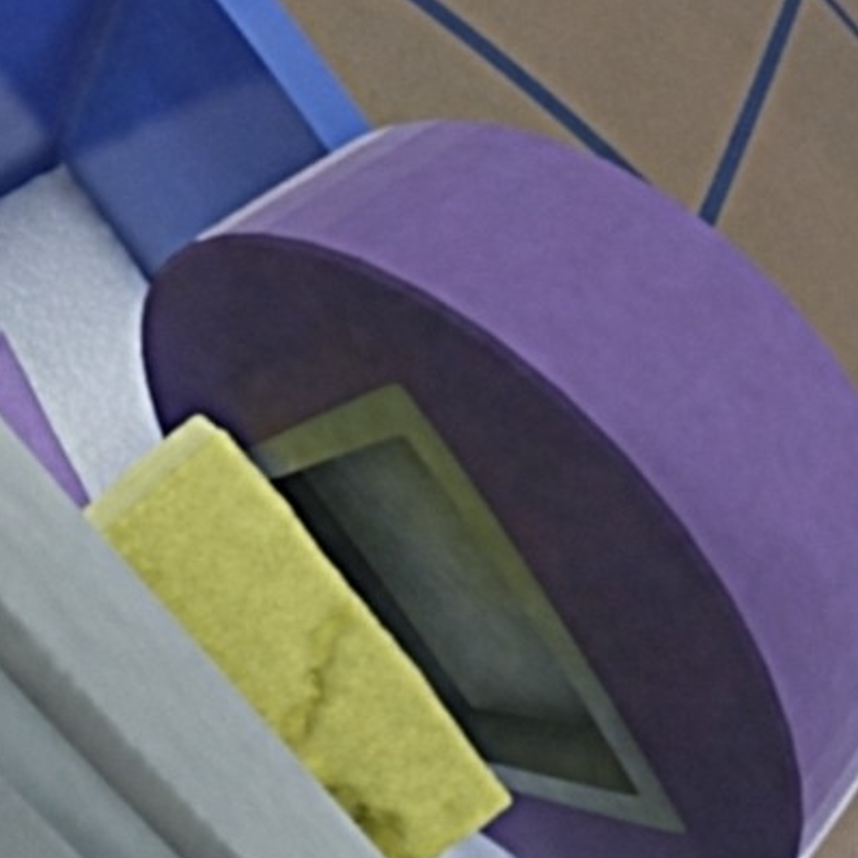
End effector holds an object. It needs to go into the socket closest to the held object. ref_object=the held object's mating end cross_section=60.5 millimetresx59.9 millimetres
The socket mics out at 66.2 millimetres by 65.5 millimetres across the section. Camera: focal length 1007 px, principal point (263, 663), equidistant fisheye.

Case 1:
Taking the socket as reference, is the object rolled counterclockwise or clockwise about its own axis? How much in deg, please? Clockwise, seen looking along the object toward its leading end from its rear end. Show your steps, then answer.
Across its leading end, its midline runs from (208, 415) to (455, 723)
Matched to the socket, that would run from (208, 415) to (456, 725)
So it's rolled about 2° clockwise
Answer: clockwise, 2°
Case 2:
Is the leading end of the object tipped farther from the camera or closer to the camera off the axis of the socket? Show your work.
If it were straight, the object would be seen about 70° from end-on
It's seen about 89° from end-on
Its rear end leans 89 - 70 = 19° farther from the camera, so its leading end points closer to the camera
Answer: closer
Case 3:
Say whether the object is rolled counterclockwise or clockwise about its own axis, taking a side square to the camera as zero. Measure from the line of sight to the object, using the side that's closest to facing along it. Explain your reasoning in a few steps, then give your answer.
Across its leading end, its midline runs from (208, 415) to (455, 723)
Square to the camera, that would run from (209, 419) to (466, 736)
So it's rolled about 16° clockwise
Answer: clockwise
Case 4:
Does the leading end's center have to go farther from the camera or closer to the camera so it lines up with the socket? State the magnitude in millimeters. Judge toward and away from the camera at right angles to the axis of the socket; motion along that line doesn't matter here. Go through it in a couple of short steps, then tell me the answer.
Leading end at (339, 576), socket at (421, 627)
Gap along the axis ≈ 11.7 mm
Pushed straight in, it lands at (394, 528)
Its miss has a component of 46.4 px closer to the camera
Scale that way ≈ 2.5 px/mm
Offset = 46.4 / 2.5 = 18.6 mm
Answer: farther, 18.6 mm
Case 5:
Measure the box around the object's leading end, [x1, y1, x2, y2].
[198, 409, 521, 801]
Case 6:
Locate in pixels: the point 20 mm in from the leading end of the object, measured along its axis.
(232, 663)
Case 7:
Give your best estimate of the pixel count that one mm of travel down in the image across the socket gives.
6.0
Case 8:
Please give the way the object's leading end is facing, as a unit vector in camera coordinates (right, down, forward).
[0.77, -0.63, -0.09]
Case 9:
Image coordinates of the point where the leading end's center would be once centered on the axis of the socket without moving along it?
(372, 672)
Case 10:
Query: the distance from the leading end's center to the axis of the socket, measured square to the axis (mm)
23.4 mm
